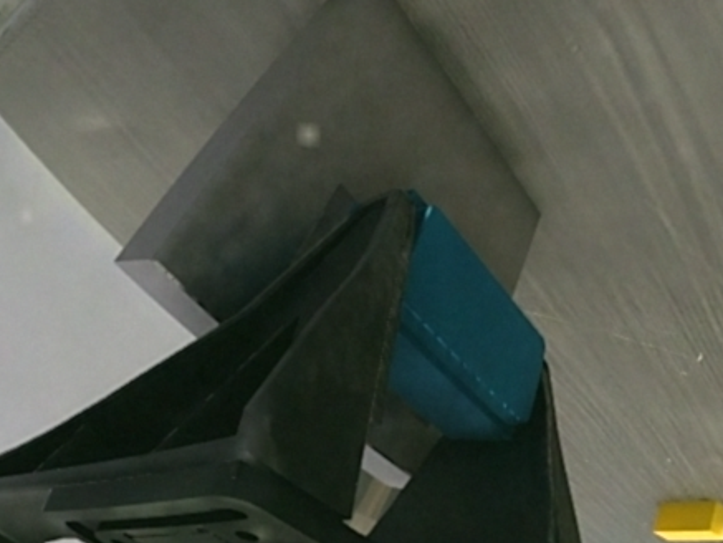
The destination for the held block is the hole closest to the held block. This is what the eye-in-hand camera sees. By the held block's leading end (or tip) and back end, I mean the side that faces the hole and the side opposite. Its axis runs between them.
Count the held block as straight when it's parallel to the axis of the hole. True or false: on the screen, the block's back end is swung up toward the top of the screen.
True
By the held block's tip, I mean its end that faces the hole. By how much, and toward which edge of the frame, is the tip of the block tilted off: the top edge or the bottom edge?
5° toward the bottom edge
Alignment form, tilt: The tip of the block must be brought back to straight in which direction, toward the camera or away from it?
The tip must be brought back 2° away from the camera.
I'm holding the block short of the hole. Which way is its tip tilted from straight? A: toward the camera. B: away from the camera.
A
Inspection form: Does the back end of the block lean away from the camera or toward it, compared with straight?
The back end leans 2° away from the camera.
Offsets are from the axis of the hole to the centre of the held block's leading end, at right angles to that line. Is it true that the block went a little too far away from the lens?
No
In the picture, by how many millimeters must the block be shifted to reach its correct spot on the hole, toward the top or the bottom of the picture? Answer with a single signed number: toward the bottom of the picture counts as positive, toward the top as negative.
-4.5 mm
